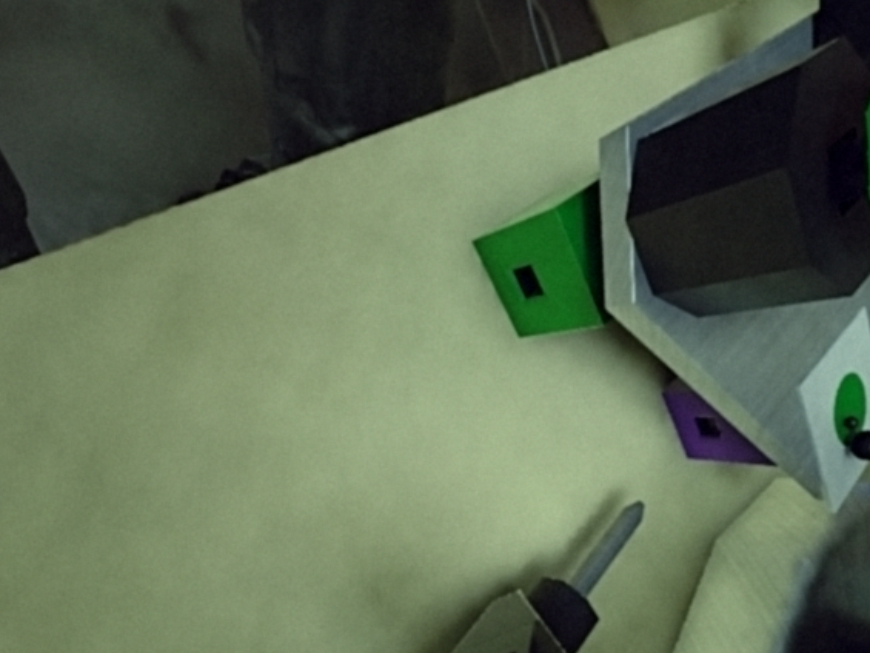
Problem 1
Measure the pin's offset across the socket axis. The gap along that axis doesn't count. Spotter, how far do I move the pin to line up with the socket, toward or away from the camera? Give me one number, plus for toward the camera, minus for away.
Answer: -4.3 mm
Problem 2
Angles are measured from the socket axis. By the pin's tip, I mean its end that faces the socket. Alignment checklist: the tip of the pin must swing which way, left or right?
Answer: right
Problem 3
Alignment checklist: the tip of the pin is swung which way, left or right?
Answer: left
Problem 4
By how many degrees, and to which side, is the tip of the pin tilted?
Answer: 4° to the left
